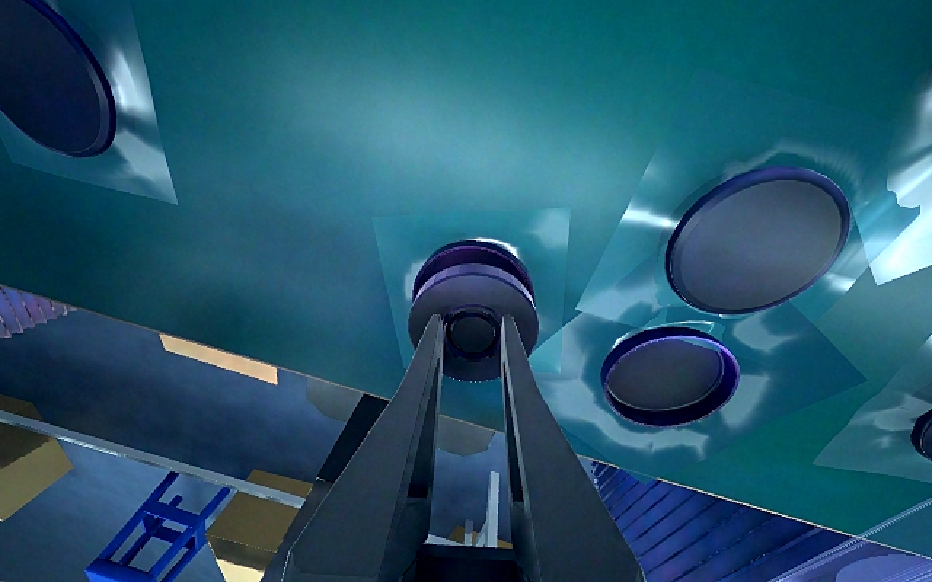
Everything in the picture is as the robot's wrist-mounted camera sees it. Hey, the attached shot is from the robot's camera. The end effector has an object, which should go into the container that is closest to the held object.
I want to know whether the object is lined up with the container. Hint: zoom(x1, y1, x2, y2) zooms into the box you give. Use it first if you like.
zoom(330, 200, 580, 450)
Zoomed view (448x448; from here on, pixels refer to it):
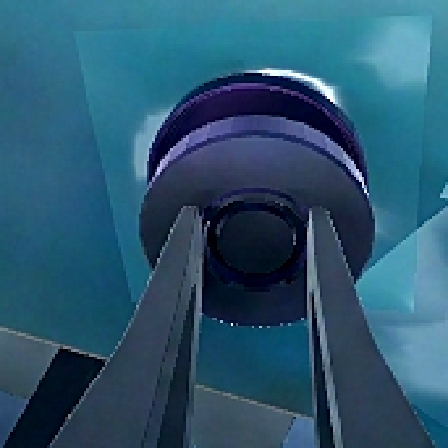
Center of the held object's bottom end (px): (257, 213)
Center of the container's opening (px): (254, 188)
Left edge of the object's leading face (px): (150, 195)
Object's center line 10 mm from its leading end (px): (256, 235)
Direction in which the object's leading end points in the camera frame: [0.04, -0.45, 0.89]
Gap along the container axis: 15 mm
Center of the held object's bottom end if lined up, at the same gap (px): (248, 217)
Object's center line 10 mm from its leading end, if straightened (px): (252, 235)
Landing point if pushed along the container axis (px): (262, 184)
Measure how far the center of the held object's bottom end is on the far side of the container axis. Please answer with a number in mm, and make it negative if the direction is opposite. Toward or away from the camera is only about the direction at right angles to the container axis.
-2
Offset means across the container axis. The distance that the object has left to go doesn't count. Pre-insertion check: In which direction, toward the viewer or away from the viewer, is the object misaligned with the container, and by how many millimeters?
Toward the viewer, 2 mm
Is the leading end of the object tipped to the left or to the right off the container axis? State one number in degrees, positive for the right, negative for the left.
-5
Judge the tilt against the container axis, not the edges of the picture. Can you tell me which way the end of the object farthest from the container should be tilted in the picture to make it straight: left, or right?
Left
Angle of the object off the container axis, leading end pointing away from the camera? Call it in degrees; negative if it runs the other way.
1
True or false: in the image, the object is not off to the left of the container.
True
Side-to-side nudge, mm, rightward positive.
-2 mm
